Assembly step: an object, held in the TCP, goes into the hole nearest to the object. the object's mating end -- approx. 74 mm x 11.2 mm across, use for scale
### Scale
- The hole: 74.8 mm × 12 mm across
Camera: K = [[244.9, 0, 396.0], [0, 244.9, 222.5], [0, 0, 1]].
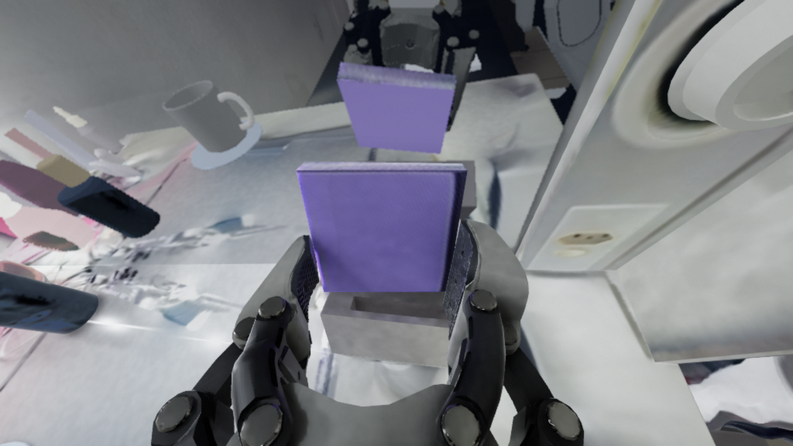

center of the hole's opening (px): (402, 308)
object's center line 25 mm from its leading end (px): (385, 256)
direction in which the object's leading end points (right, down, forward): [-0.01, 0.81, 0.58]
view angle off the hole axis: 35 degrees
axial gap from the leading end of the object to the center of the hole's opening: 34 mm
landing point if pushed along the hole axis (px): (387, 318)
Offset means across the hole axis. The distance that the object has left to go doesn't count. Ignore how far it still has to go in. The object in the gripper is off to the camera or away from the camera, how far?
To the camera, 8 mm.
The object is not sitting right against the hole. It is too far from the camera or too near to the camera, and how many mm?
Too near to the camera, by 8 mm.
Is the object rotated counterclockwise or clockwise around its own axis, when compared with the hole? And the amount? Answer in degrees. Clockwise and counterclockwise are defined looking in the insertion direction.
7 degrees counterclockwise
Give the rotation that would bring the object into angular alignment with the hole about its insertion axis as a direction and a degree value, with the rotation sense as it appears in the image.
clockwise 7 deg
